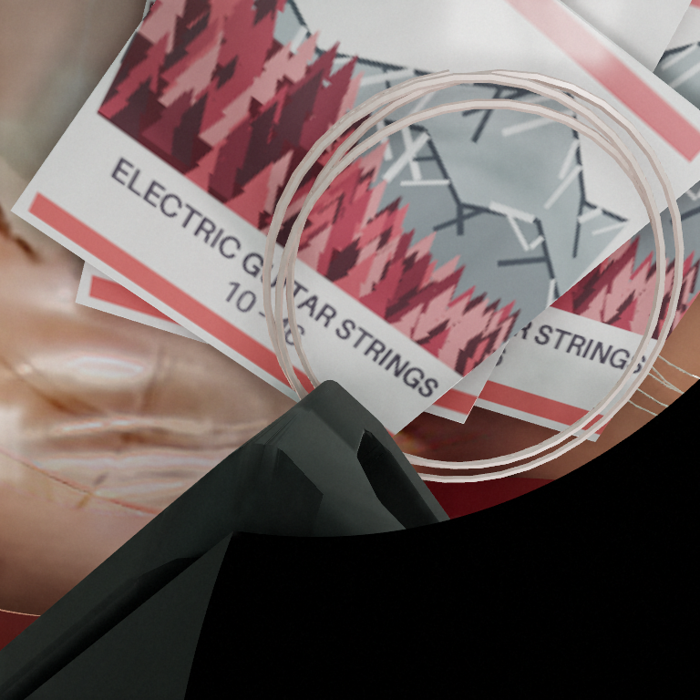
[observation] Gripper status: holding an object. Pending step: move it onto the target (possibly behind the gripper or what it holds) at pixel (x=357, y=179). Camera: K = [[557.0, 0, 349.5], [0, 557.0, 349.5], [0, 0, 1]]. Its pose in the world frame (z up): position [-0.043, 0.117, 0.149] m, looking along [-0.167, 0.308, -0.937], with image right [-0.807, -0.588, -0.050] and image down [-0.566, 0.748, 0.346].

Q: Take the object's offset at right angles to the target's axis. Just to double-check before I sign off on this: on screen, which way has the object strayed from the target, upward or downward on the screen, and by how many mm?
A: Downward, 16.5 mm
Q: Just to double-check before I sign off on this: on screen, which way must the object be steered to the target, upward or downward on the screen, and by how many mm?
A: Upward, 16.5 mm
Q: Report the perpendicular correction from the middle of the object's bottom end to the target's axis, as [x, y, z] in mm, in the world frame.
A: [25.6, -1.8, 0.0]
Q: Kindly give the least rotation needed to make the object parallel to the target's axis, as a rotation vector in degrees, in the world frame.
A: [0, 1, 0]
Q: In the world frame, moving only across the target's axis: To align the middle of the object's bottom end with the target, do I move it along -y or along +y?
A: -y
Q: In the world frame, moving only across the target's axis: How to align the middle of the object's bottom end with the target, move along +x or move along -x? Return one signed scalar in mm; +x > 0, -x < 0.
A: 25.6
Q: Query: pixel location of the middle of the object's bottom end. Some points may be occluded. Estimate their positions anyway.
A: (467, 291)
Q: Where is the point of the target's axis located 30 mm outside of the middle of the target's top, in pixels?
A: (350, 191)
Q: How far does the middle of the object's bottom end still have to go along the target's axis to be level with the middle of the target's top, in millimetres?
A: Hard to tell from nearly end-on: probably 23 to 36 mm. A side view would help.
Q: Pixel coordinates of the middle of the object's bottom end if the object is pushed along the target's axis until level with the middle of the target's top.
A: (450, 261)
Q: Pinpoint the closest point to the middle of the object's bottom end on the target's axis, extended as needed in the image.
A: (351, 189)
